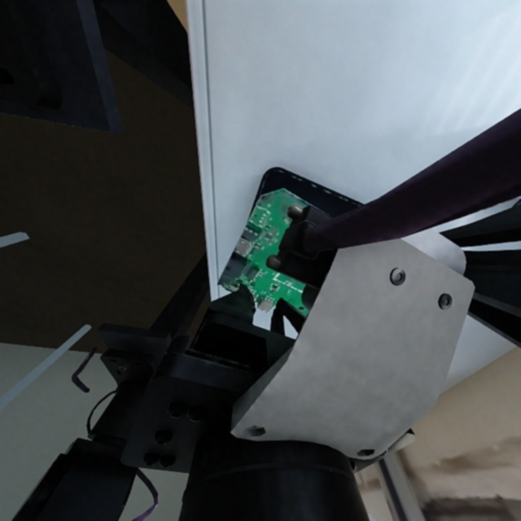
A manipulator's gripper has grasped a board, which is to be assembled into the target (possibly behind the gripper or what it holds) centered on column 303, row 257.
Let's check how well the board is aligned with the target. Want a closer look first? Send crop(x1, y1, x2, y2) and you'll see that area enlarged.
crop(130, 70, 450, 390)
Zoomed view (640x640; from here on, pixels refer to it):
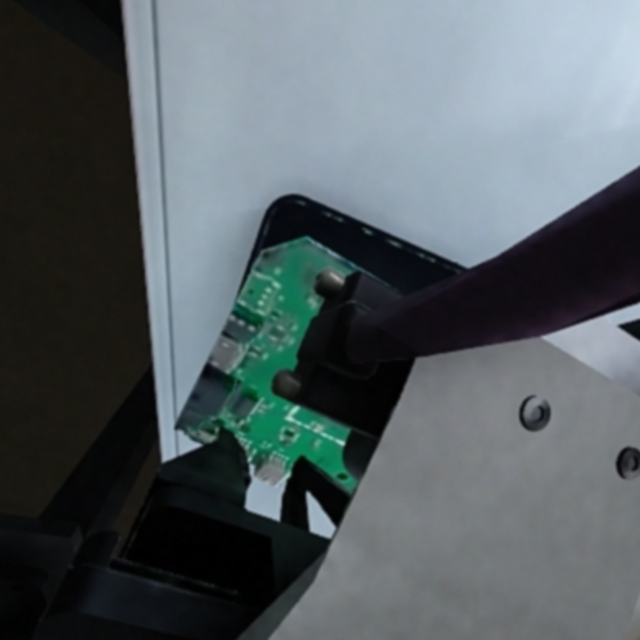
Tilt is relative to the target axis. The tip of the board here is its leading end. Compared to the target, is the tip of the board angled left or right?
Right.
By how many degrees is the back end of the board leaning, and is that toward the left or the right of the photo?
4°, toward the left.
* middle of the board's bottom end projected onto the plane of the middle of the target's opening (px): (322, 389)
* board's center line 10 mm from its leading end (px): (327, 419)
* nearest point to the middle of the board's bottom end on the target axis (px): (350, 388)
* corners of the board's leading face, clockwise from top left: (277, 218), (527, 367), (351, 502), (171, 429)
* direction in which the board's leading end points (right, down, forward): [0.09, -0.60, 0.79]
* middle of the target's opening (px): (345, 375)
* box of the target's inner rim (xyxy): [195, 188, 545, 488]
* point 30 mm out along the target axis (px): (360, 417)
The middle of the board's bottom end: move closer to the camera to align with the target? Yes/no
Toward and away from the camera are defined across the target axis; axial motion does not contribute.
yes
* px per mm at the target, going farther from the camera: 2.0
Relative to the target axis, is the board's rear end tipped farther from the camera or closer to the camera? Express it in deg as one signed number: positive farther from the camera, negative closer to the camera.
5
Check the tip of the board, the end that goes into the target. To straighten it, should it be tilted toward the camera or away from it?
Away from it
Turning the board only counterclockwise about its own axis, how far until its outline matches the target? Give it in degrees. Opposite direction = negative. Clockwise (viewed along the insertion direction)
7
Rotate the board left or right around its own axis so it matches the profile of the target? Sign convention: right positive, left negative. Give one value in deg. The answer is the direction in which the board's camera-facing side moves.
-7
